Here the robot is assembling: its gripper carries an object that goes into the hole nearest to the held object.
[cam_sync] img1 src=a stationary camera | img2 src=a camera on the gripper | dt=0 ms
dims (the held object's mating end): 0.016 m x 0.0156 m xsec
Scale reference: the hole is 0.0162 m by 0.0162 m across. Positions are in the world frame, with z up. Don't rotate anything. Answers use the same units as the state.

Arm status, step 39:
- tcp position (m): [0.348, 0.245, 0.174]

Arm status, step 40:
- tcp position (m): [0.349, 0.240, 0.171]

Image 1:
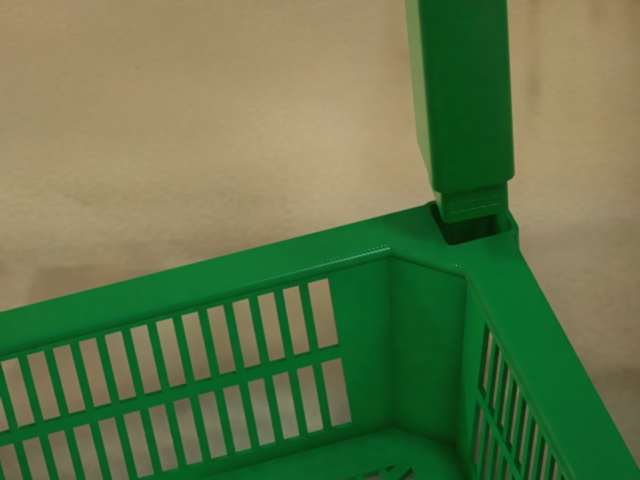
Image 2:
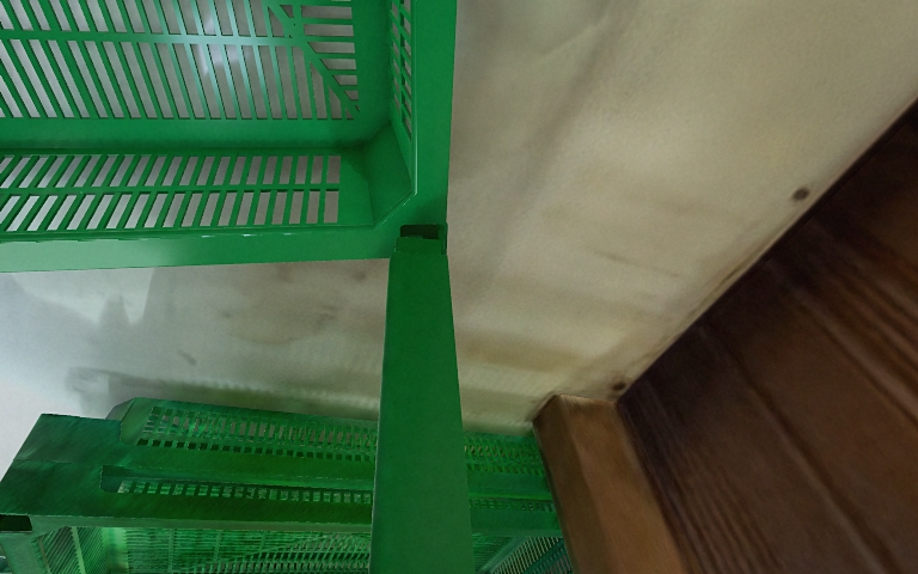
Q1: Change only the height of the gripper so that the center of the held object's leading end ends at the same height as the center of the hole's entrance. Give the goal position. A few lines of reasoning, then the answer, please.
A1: Now at [0.349, 0.240, 0.171]
Move by [0.000, 0.000, -0.009]
x: 0.349 + 0.000 = 0.349
y: 0.240 + 0.000 = 0.240
z: 0.171 - 0.009 = 0.162
Final answer: [0.349, 0.240, 0.162]
